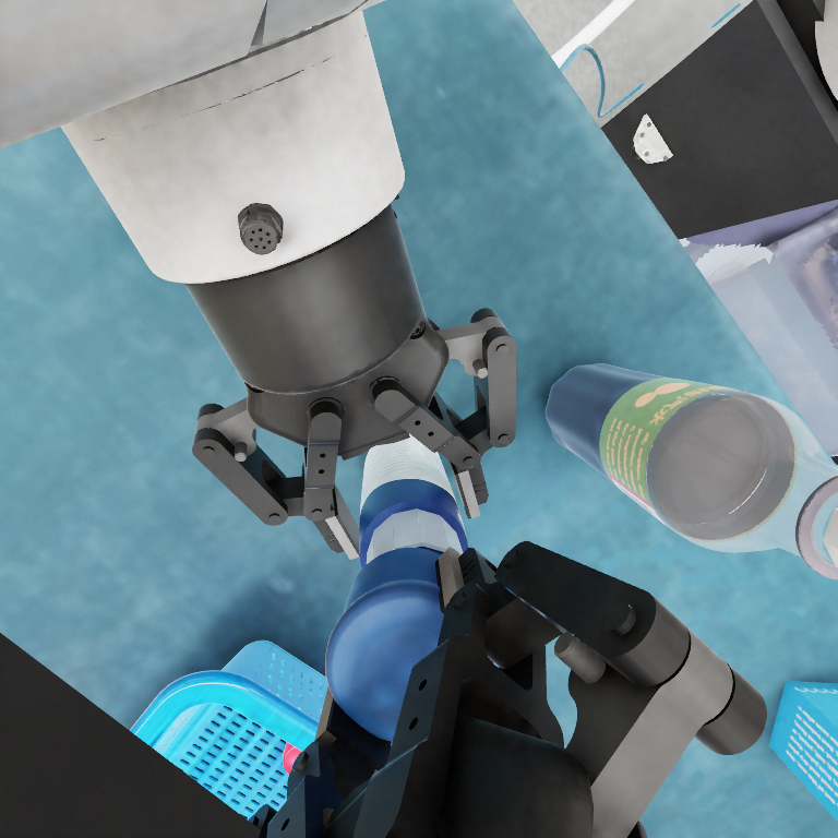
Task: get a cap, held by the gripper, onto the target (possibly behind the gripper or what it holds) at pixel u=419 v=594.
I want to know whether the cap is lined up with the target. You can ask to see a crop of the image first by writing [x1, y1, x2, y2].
[290, 490, 510, 710]
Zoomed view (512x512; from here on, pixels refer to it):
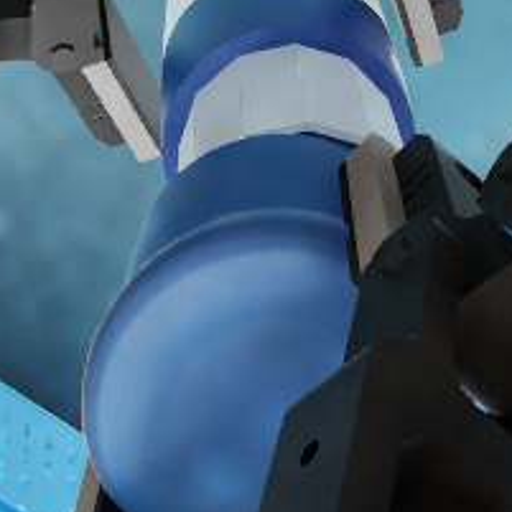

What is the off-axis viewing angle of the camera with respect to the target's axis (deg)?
28.4 deg

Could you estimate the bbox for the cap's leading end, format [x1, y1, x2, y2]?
[133, 133, 430, 412]

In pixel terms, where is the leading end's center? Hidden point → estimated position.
(281, 275)

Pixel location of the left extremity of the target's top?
(174, 258)

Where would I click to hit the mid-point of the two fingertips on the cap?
(289, 329)

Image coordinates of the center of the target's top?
(302, 241)

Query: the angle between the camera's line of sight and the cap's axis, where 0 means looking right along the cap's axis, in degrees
27.0 deg

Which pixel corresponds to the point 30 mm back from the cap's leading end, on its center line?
(279, 385)

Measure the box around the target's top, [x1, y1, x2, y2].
[176, 124, 426, 355]

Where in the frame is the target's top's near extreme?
(288, 122)

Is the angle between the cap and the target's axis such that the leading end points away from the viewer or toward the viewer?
away

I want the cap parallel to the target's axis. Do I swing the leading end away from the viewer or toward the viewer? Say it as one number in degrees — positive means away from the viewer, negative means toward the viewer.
-2.9

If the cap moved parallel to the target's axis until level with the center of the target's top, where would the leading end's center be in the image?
(280, 263)

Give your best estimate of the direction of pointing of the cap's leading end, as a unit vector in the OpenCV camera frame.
[0.00, -0.14, 0.99]

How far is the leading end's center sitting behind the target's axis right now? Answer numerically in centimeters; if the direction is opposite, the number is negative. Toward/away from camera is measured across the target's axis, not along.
0.31

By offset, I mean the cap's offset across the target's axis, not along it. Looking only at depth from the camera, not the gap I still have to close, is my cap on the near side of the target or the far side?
It's on the far side.

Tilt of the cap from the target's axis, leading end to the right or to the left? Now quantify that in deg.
right, 3.2 deg
